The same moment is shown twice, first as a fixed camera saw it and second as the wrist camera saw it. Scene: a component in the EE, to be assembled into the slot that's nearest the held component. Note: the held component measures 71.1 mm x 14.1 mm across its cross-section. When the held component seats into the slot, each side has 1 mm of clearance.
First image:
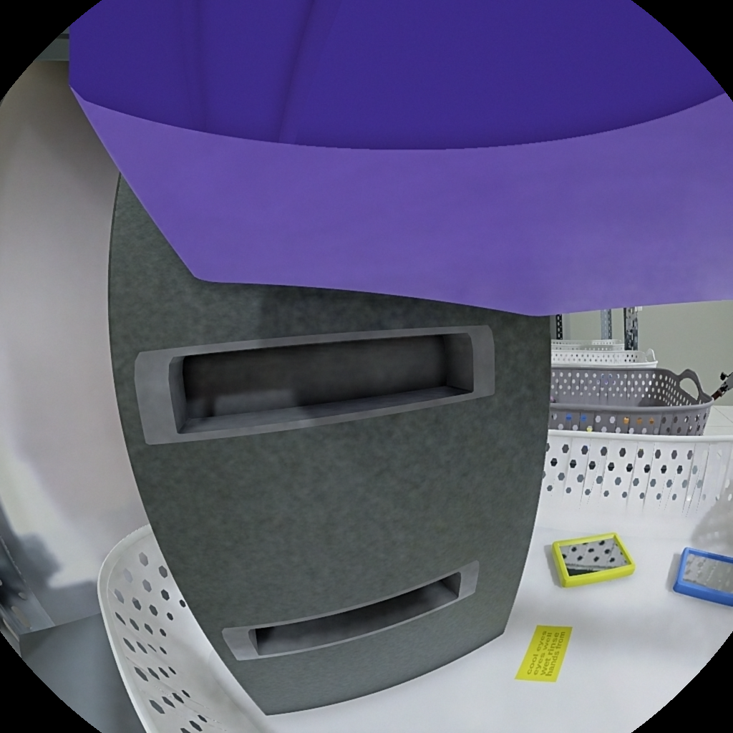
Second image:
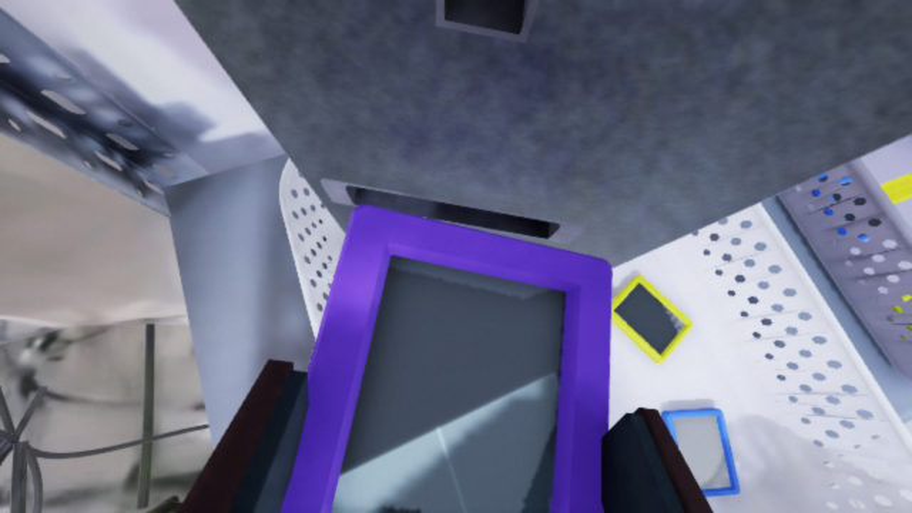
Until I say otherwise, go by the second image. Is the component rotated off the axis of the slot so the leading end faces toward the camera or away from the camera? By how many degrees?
away, 2.9°

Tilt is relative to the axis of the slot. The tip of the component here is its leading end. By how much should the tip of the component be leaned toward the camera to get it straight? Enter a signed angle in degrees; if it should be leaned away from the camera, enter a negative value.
2.9°

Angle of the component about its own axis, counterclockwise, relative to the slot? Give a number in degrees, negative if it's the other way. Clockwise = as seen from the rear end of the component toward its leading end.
-6.7

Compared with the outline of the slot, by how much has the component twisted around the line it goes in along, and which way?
Clockwise, 6.7°.

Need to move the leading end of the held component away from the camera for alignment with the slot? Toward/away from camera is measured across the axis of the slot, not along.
yes

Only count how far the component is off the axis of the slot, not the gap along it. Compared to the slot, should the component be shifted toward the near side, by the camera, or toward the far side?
Toward the far side, 22.1 mm.

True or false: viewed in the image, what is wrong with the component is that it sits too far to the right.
True

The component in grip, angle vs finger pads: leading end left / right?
right
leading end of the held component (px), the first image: [406, 259]
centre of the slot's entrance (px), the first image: [339, 378]
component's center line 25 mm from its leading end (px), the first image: [500, 207]
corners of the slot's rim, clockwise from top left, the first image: [165, 357], [472, 332], [473, 392], [177, 434]
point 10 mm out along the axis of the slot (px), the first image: [353, 385]
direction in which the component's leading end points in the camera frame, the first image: [-0.34, -0.03, 0.94]
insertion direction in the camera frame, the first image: [-0.34, -0.09, 0.93]
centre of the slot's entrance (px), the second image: [452, 213]
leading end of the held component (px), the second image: [484, 238]
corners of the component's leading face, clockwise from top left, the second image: [354, 197], [616, 258], [587, 270], [358, 219]
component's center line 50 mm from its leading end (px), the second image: [455, 436]
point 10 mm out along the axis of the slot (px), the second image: [447, 240]
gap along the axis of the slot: 14.6 mm
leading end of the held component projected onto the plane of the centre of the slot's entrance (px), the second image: [491, 190]
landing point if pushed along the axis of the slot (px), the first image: [376, 274]

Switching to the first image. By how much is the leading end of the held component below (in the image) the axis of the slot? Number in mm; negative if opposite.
-21.9

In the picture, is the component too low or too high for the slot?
It's too high in the picture.
